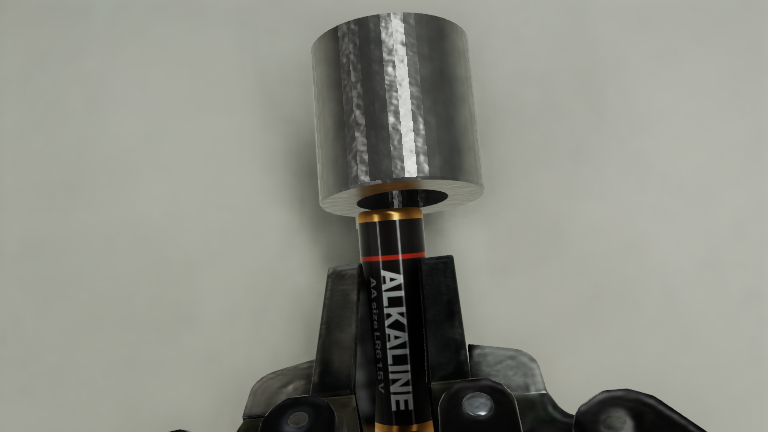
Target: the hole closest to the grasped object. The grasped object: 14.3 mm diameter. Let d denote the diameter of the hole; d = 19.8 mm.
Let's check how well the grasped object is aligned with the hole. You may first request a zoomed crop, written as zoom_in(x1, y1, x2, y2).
zoom_in(240, 92, 580, 432)
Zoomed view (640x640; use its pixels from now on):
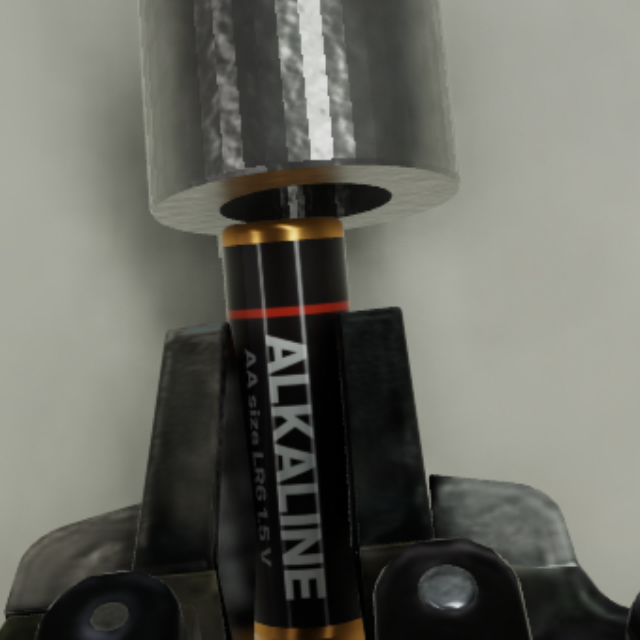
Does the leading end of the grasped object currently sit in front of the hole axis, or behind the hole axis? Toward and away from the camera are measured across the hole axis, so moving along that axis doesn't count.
Behind
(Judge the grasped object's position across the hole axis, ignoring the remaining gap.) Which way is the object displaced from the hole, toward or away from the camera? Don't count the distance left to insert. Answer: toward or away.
away
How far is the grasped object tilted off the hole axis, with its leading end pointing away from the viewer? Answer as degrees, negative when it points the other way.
-10
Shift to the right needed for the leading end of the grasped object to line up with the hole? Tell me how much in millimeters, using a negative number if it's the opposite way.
3
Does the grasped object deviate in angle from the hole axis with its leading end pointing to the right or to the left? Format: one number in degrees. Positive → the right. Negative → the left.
0
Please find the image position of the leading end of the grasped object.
(281, 221)
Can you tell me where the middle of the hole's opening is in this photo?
(305, 204)
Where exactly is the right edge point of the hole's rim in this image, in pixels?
(393, 197)
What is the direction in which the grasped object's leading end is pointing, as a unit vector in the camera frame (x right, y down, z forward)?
[-0.08, -1.00, 0.03]
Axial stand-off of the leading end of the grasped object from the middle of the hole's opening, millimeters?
1 mm
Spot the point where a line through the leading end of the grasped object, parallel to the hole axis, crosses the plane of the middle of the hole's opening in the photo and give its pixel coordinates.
(280, 209)
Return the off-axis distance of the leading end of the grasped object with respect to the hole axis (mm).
3 mm
